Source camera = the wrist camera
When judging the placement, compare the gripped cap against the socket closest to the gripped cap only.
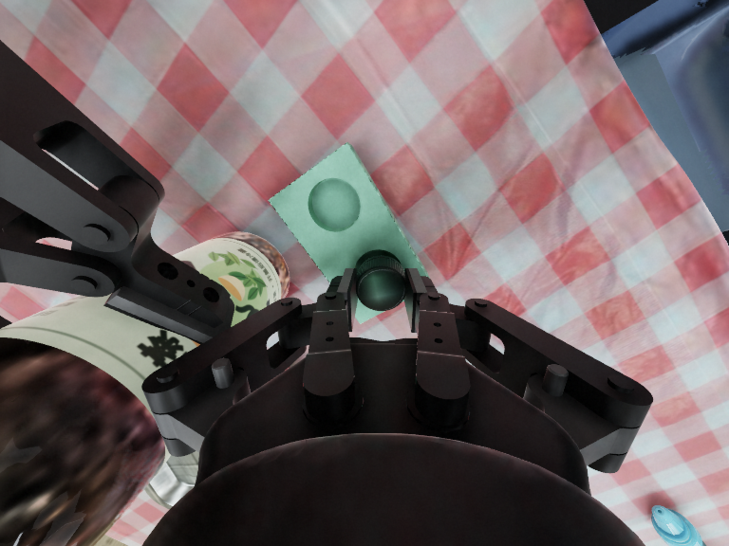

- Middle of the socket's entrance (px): (378, 272)
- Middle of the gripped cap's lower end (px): (381, 277)
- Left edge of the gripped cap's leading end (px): (357, 277)
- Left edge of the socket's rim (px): (354, 272)
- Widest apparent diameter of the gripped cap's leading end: 47 px
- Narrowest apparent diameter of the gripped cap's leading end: 42 px
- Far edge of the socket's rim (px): (378, 294)
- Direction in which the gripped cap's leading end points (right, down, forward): [0.05, -0.43, 0.90]
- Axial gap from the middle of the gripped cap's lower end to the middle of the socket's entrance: 3.0 mm
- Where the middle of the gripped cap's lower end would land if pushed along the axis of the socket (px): (380, 275)
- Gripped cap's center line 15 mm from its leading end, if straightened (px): (381, 287)
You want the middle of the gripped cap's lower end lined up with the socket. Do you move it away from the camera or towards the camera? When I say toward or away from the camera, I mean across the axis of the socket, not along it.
Towards
